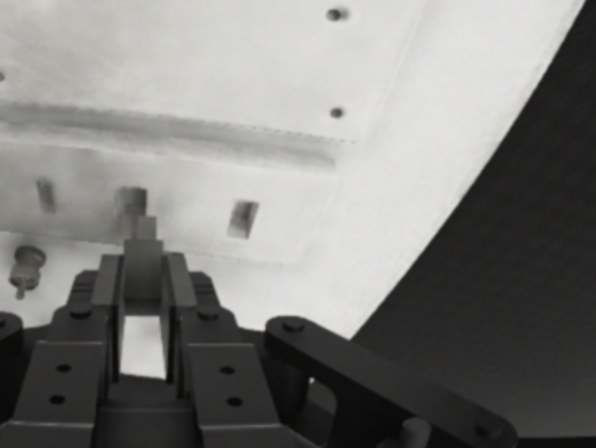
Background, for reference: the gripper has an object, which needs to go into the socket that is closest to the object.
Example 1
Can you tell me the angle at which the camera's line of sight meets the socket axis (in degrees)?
53°

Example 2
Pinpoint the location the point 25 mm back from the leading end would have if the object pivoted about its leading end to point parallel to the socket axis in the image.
(133, 295)

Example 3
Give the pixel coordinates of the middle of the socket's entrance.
(130, 206)

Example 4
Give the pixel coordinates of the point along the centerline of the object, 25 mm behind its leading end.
(142, 302)

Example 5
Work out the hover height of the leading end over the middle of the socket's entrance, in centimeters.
0.73 cm

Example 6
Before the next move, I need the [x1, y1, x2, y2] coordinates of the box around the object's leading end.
[131, 215, 156, 237]

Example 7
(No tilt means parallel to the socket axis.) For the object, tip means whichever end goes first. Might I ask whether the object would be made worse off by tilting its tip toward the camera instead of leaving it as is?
Yes

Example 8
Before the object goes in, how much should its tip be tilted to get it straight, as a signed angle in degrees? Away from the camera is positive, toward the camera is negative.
+11°

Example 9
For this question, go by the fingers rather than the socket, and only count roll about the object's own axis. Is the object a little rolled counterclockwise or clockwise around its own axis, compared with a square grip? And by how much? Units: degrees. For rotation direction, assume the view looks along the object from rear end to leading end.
0°

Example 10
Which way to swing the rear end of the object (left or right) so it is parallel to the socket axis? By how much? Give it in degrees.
left, 7°

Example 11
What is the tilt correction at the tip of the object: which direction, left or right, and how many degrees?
Right, 7°

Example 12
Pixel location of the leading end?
(143, 226)

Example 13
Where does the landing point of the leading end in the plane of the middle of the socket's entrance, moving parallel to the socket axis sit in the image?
(146, 208)

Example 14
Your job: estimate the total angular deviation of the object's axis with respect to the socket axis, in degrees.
13°
